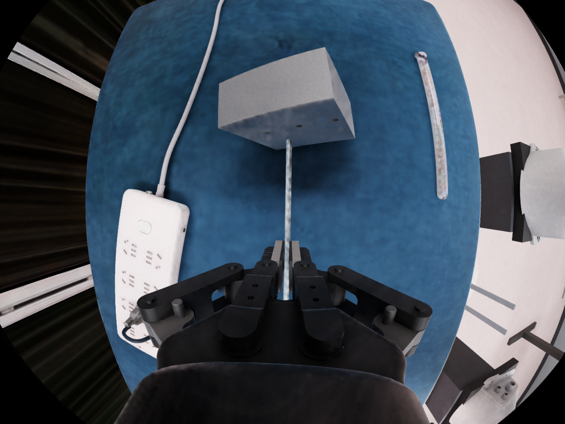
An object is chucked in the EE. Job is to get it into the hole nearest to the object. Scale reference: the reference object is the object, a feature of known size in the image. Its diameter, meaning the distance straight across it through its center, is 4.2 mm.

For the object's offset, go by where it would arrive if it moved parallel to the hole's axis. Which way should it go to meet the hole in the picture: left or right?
Right
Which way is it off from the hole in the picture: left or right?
Left
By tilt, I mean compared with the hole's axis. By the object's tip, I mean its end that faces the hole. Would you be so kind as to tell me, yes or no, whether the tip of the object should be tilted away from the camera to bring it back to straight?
No
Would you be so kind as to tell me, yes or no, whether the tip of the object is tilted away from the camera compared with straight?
Yes
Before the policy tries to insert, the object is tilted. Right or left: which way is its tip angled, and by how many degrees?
Right, 4 degrees
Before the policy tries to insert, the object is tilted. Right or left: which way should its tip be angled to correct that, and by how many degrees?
Left, 4 degrees
